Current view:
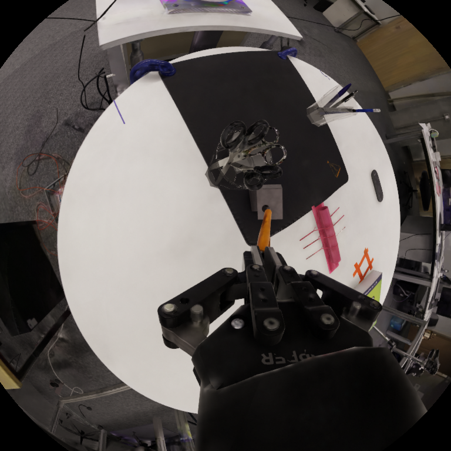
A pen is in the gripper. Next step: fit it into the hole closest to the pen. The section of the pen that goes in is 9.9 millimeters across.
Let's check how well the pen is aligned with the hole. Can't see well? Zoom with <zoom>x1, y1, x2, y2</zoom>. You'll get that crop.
<zoom>220, 160, 320, 260</zoom>
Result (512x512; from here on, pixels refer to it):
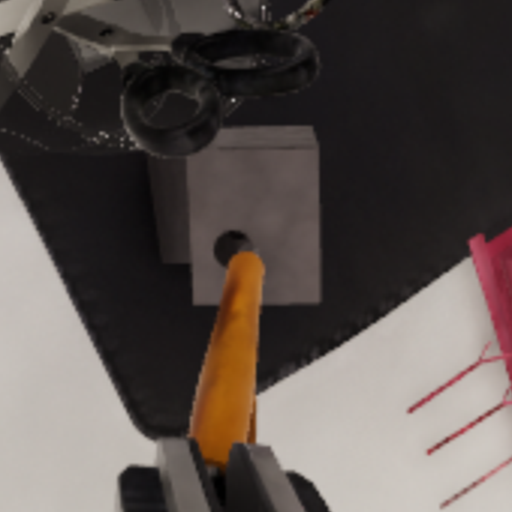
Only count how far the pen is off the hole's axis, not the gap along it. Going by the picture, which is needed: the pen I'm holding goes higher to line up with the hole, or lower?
lower
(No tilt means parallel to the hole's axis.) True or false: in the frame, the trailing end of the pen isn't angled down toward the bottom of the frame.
False
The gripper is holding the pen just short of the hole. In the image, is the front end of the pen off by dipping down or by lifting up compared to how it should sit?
up
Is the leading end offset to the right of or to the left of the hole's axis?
Right
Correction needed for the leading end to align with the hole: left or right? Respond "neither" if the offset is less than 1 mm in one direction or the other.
Left
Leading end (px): (249, 245)
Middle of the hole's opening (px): (233, 250)
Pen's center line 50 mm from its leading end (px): (238, 317)
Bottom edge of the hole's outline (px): (232, 269)
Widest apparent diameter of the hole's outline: 40 px
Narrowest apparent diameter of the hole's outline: 38 px
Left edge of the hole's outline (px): (213, 248)
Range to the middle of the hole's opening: 28.7 cm
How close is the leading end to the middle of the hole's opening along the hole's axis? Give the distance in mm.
Hard to tell from nearly end-on: about 0 to 10 mm. A look from the side would settle it.
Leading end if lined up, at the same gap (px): (232, 252)
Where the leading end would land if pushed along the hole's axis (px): (249, 243)
